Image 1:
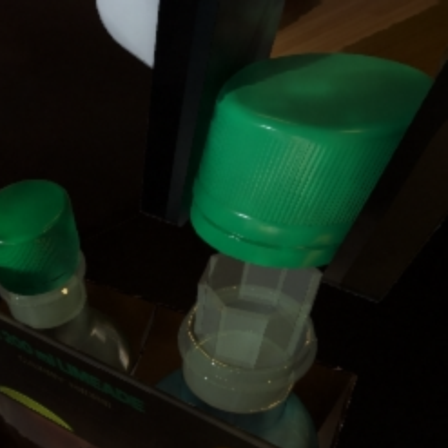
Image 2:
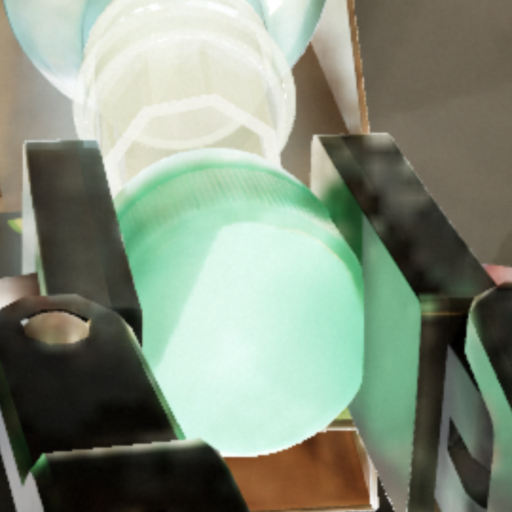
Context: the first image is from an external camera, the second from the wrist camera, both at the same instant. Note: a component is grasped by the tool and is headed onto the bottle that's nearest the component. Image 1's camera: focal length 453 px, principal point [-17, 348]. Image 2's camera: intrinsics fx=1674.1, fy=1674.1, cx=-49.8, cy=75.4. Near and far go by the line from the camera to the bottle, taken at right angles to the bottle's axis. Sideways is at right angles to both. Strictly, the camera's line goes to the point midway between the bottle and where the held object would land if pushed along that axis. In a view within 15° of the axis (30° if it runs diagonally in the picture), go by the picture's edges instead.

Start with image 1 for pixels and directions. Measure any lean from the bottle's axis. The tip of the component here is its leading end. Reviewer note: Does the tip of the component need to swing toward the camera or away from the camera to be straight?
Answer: The tip needs to swing 8° away from the camera.
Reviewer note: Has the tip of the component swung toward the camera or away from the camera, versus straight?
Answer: The tip has swung 8° toward the camera.
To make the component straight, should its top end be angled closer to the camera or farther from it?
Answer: It should be angled closer to the camera.
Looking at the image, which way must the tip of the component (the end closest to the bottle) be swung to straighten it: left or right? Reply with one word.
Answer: right
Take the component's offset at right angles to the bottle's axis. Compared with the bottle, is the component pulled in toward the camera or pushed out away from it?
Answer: Pulled in
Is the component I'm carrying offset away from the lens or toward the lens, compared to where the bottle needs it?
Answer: It's offset toward the lens.
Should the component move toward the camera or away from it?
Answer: away
